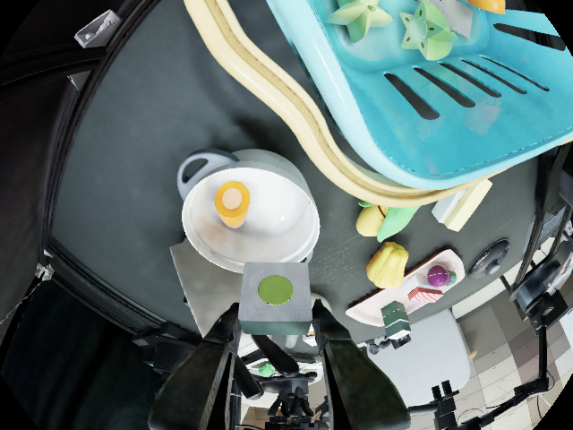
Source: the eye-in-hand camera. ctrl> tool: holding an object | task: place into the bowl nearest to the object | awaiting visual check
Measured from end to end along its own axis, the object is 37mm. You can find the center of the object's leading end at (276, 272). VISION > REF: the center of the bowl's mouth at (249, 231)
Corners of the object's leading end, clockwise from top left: (244, 261), (307, 262), (304, 281), (248, 280)
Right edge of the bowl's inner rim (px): (316, 238)
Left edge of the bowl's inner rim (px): (184, 223)
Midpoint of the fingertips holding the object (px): (275, 304)
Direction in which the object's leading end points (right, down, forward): [-0.01, -0.65, 0.76]
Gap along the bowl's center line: 51.7 mm
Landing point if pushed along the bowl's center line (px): (277, 218)
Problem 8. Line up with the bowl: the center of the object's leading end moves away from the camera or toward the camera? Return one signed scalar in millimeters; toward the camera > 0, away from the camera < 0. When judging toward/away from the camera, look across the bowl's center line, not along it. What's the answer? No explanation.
-16.8
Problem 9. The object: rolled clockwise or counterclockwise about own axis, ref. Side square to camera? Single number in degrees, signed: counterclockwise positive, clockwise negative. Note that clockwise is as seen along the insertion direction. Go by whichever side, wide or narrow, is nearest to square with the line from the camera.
1
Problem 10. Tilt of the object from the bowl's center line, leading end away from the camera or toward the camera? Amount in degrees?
Toward, 2°
